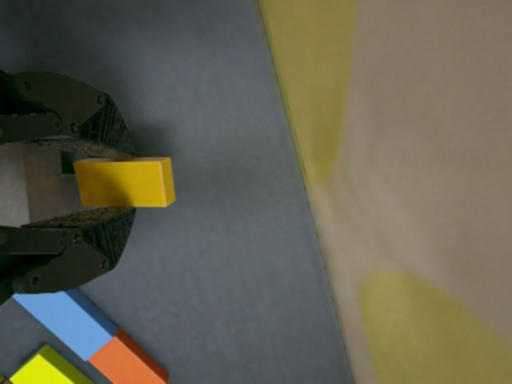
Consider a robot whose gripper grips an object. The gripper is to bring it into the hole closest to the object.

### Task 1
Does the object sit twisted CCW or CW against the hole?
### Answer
It sits twisted 11° CCW.
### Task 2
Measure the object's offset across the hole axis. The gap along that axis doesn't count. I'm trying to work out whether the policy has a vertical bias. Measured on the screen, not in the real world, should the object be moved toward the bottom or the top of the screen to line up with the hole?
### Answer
Top
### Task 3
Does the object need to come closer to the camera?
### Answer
No.
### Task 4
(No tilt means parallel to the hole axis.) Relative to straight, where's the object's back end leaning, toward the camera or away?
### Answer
It's leaning toward the camera.
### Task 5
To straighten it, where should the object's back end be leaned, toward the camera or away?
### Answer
It should be leaned away from the camera.
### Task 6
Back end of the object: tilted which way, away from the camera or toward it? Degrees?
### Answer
Toward the camera, 7°
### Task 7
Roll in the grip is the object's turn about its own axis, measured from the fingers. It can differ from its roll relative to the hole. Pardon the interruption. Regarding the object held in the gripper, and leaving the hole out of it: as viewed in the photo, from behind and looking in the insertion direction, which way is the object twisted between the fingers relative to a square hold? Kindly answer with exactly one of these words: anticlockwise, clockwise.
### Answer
anticlockwise
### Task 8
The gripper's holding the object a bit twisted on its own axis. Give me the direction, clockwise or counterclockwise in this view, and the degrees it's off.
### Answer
Counterclockwise, 14°
